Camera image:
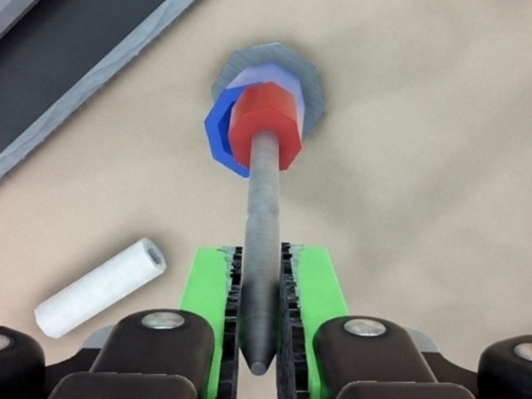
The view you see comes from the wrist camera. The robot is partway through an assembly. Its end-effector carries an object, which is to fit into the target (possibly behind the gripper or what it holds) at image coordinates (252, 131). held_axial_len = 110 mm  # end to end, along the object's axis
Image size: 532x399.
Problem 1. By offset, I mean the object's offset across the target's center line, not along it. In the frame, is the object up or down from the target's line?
It's up from the line in the frame.
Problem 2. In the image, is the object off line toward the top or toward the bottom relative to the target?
Toward the top
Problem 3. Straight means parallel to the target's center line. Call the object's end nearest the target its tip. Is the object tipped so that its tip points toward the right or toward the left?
Its tip points toward the left.
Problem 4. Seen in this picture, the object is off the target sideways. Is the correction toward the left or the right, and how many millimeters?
Toward the left, 6.5 mm
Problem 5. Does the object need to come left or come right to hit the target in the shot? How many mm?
Left, 6.5 mm
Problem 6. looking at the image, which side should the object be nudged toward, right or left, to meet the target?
left
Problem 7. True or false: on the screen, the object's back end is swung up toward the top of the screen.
False
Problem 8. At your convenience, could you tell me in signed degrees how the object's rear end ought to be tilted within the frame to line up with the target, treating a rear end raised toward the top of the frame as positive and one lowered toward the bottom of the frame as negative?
+12°
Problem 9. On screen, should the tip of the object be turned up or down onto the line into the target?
down
